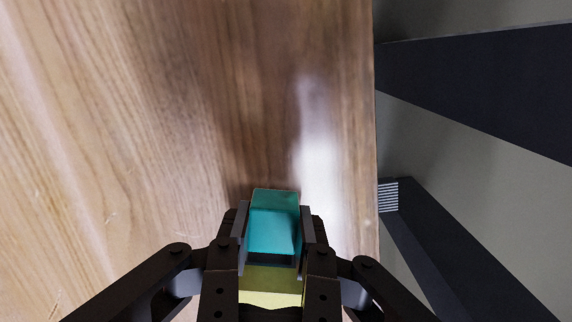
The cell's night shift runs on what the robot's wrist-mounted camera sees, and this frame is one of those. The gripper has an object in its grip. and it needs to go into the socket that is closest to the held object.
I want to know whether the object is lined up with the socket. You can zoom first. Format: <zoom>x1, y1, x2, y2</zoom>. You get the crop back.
<zoom>210, 170, 350, 310</zoom>
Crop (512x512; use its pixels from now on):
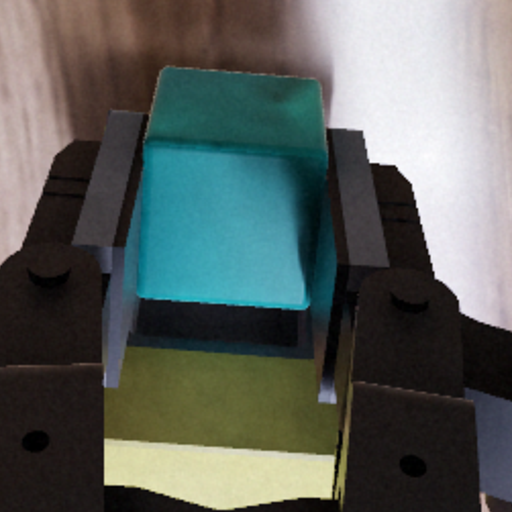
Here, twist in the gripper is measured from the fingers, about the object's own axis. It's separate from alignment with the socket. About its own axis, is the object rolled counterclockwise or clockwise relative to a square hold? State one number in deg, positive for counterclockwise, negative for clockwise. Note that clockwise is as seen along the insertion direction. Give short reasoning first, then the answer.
Across its leading end, its midline runs from [142, 250] to [307, 263]
Square in the fingers, that would run from [142, 250] to [307, 262]
So it's rolled about 0°
Answer: 0
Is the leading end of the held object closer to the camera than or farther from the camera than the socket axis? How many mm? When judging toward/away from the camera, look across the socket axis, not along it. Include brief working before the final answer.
Leading end at [225, 256], socket at [223, 265]
Gap along the axis ≈ 6.6 mm
Pushed straight in, it lands at [223, 280]
Its miss has a component of 15.0 px closer to the camera
Scale that way ≈ 5.31 px/mm
Offset = 15.0 / 5.31 = 2.8 mm
Answer: Closer, 2.8 mm
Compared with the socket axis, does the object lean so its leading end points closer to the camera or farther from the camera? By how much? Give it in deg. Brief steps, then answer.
Leading end at [225, 256]
20 mm back along its center line: [235, 145]
If it were straight, that would be at [232, 178]
The difference has a component of 38.9 px farther from the camera
At about 5.29 px/mm, that's 38.9 / 5.29 = 7.4 mm
Its rear end leans asin(7.4 / 20) = 22° that way, so its leading end points closer to the camera
Answer: Closer, 22 deg
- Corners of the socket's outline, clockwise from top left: [148, 190], [308, 203], [306, 347], [126, 334]
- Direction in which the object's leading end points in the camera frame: [-0.09, 0.94, 0.33]
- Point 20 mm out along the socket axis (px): [229, 190]
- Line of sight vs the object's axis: 55 deg
